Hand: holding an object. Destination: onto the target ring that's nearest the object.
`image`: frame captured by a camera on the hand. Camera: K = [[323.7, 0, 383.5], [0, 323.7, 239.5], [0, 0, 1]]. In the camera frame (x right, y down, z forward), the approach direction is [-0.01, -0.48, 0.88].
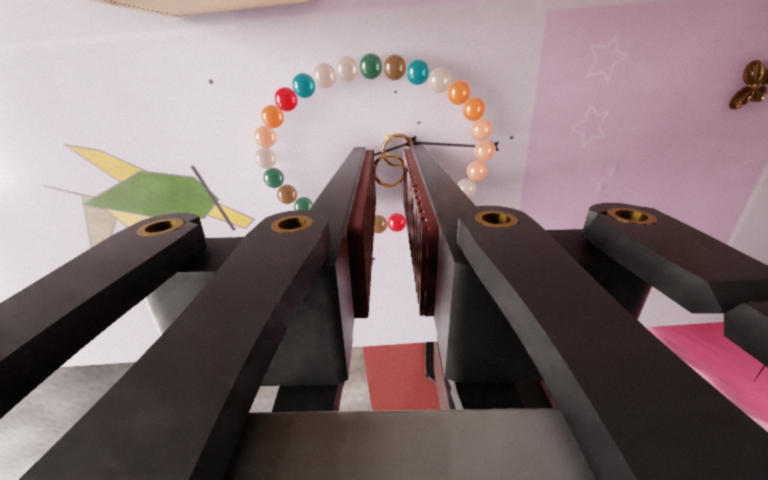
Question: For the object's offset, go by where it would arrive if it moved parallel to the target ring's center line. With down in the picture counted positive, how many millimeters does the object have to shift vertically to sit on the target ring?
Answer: -6.3 mm
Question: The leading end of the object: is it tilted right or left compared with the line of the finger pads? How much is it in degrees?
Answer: Can't tell exactly from this view: somewhere between 29 deg left and 8 deg right. I'd look again from closer, or from another side.
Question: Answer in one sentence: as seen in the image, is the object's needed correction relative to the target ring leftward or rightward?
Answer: Its needed correction is rightward.
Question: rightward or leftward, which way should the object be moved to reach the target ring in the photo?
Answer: rightward
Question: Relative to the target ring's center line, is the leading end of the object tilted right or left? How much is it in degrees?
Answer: Unclear from this view: probably between 25 deg left and 5 deg right. I'd look again from closer, or from another side.
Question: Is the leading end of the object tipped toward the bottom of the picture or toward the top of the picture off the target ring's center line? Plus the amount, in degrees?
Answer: Can't tell exactly from this view: probably between 14 deg up and 15 deg down. I'd look again from closer, or from another side.
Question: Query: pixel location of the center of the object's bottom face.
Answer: (390, 169)
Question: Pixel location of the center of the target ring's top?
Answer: (397, 150)
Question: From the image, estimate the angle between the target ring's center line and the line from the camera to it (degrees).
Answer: 13
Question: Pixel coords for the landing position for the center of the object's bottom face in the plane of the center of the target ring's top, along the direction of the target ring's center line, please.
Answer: (389, 166)
